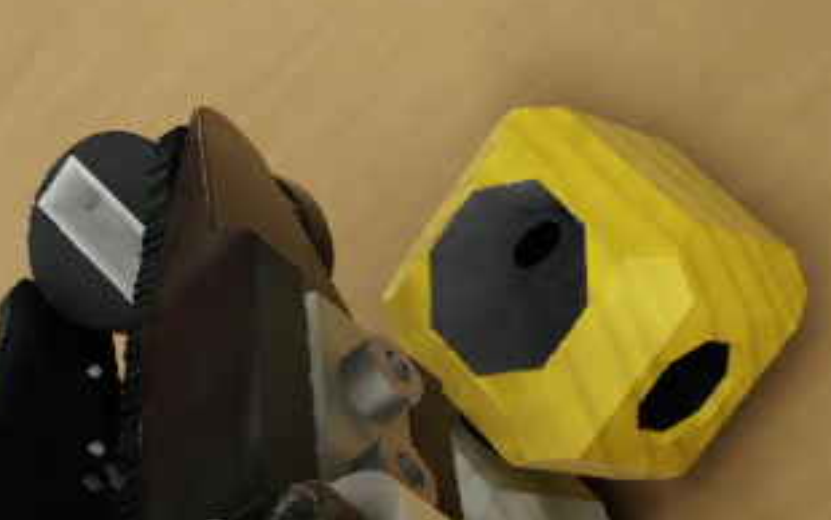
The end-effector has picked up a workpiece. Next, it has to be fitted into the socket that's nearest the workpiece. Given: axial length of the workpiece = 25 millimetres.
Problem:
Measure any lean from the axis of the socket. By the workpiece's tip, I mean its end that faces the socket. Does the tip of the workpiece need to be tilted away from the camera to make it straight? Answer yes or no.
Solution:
no
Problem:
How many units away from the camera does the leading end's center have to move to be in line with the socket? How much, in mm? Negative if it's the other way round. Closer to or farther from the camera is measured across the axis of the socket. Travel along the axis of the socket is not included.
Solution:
-16.1
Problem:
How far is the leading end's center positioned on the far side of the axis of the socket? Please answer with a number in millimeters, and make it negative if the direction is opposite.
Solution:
16.1
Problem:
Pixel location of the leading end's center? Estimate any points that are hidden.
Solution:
[265, 264]
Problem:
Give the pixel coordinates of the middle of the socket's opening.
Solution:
[504, 276]
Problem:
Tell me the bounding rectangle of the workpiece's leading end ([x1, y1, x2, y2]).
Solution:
[192, 177, 341, 352]
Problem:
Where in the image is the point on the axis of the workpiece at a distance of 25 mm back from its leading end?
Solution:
[106, 230]
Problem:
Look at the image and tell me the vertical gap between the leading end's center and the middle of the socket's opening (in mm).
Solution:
14.8 mm
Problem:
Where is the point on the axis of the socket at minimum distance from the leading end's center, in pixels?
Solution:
[405, 253]
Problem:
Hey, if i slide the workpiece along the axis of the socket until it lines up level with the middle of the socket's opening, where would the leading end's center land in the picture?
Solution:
[365, 286]
